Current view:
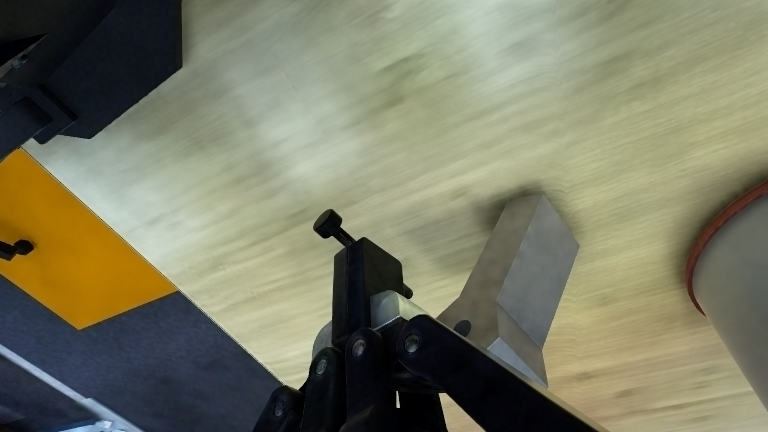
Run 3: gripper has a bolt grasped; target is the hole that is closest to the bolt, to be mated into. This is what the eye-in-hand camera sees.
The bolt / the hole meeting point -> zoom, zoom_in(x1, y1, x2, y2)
zoom_in(370, 260, 490, 380)
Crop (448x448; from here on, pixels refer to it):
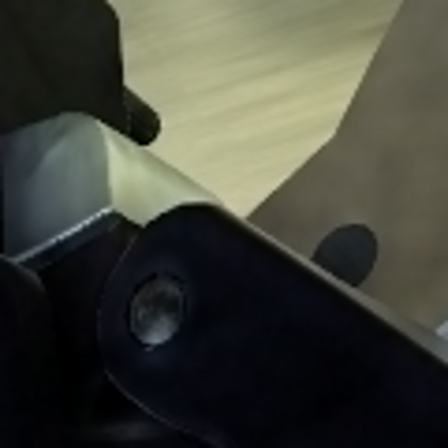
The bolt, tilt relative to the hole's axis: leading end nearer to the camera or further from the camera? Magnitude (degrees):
Can't tell exactly from this view: probably between 21° nearer and 10° further. I'd look again from closer, or from another side.
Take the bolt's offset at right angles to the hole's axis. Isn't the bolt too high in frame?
No
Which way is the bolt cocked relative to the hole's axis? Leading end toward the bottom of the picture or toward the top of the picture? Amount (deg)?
Can't tell exactly from this view: probably between 12° up and 19° down. I'd look again from closer, or from another side.
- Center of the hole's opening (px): (342, 259)
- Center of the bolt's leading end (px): (149, 133)
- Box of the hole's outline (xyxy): [308, 223, 377, 297]
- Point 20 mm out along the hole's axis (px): (239, 159)
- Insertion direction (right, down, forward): [0.63, 0.65, 0.42]
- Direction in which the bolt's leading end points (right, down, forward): [0.67, 0.63, 0.39]
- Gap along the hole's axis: 31 mm
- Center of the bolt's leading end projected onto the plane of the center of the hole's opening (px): (319, 294)
